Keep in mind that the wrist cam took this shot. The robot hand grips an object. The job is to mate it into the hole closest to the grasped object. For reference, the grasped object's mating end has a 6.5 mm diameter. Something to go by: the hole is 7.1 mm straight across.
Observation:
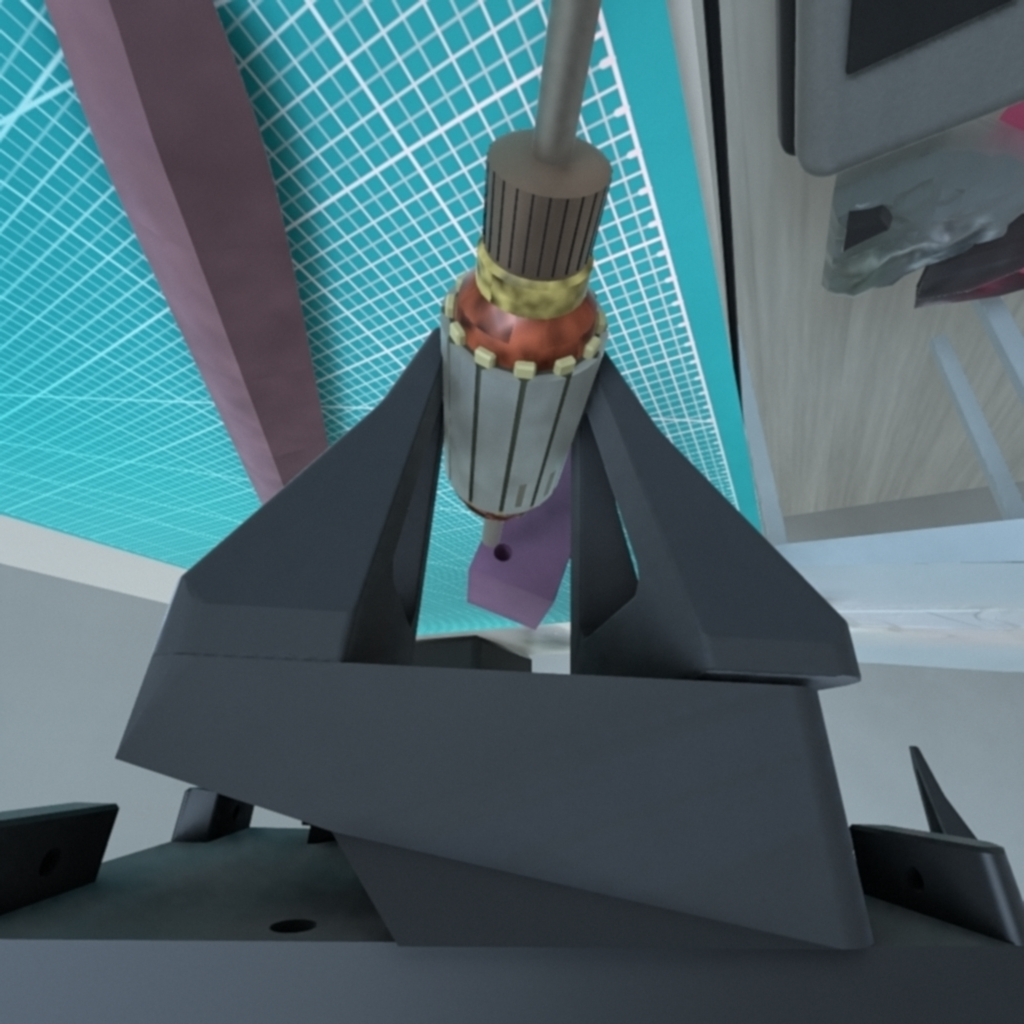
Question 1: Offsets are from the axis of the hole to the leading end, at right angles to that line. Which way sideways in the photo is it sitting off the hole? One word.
left
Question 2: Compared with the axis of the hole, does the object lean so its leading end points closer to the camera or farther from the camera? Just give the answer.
closer
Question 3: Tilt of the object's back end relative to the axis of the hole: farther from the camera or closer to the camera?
farther
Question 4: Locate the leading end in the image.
(490, 539)
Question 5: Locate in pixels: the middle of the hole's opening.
(502, 552)
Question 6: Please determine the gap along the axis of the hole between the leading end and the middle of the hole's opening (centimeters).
1.19
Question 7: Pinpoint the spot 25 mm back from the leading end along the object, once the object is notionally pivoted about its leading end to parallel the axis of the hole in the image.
(495, 510)
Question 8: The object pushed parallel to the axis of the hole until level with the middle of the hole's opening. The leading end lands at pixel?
(488, 551)
